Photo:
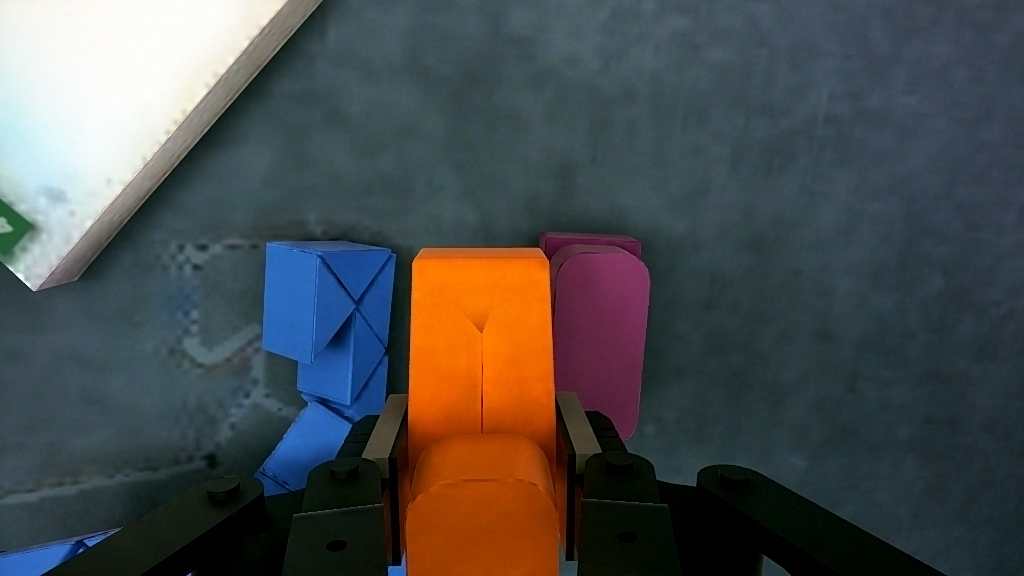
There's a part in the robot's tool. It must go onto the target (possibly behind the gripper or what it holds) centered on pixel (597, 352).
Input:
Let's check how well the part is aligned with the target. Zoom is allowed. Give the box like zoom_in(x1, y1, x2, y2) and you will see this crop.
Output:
zoom_in(260, 66, 770, 576)
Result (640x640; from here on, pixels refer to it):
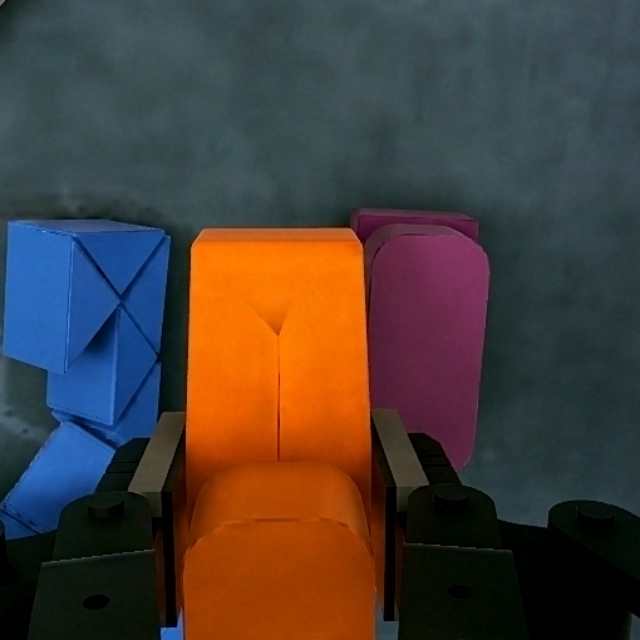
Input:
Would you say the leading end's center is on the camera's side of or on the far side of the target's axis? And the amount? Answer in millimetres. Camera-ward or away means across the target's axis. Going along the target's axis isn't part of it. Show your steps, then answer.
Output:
Leading end at (279, 378), target at (423, 360)
Gap along the axis ≈ 20.3 mm
Pushed straight on, it lands at (278, 351)
Its miss has a component of 54.9 px towards the camera
Scale that way ≈ 4.04 px/mm
Offset = 54.9 / 4.04 = 13.6 mm
Final answer: 13.6 mm to the camera's side
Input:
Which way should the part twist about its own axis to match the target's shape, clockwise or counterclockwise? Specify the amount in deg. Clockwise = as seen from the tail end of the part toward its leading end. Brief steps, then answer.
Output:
Across its leading end, its midline runs from (205, 379) to (353, 377)
Matched to the target, that would run from (205, 375) to (353, 381)
So it's rolled about 3° counterclockwise
Final answer: 3° clockwise
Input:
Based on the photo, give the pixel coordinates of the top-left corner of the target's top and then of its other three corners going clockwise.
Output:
(372, 231), (495, 237), (472, 480), (355, 477)
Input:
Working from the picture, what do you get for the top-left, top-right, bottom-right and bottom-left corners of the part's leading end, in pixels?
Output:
(200, 228), (354, 227), (352, 516), (209, 519)
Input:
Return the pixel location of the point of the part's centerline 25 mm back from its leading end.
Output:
(278, 422)
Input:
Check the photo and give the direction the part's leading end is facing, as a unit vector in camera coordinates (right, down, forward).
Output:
[-0.04, -0.19, 0.98]
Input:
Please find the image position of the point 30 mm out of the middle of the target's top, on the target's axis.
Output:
(451, 403)
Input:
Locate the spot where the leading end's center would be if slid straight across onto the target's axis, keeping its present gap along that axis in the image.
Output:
(441, 387)
